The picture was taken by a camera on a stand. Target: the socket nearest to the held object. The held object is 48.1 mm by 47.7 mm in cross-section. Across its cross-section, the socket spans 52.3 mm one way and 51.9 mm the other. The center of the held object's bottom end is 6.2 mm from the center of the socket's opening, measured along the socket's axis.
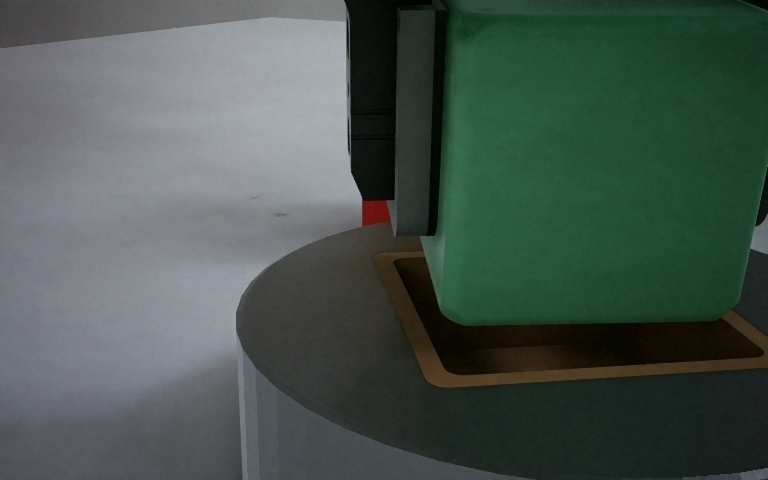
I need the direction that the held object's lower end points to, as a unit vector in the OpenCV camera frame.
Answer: [-0.02, 0.91, 0.41]
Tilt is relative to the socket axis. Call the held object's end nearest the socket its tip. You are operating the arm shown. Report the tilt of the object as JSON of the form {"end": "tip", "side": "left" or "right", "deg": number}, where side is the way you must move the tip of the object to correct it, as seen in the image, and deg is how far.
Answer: {"end": "tip", "side": "right", "deg": 2}
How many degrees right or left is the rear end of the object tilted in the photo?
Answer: 2° right.
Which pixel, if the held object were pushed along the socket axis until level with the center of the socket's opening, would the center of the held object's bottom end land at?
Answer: (552, 294)
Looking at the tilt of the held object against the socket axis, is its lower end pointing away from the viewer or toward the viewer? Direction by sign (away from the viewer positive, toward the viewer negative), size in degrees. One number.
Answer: 6
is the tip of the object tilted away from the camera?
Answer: yes
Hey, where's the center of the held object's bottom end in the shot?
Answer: (555, 262)
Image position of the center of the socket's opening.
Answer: (557, 301)
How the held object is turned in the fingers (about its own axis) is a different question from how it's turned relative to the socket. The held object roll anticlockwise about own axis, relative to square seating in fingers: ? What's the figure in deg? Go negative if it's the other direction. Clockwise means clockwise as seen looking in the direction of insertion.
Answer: 0
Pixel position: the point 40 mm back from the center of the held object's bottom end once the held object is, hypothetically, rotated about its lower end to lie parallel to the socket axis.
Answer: (572, 36)
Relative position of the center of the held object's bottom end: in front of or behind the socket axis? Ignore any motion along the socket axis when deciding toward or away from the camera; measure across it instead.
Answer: behind
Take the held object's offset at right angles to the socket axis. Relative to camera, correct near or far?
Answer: Near
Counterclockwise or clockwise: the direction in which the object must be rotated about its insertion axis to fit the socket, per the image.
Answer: counterclockwise
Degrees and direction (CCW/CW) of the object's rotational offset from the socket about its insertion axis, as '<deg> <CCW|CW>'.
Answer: 4 CW
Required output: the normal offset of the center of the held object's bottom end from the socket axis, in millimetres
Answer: 3.3 mm
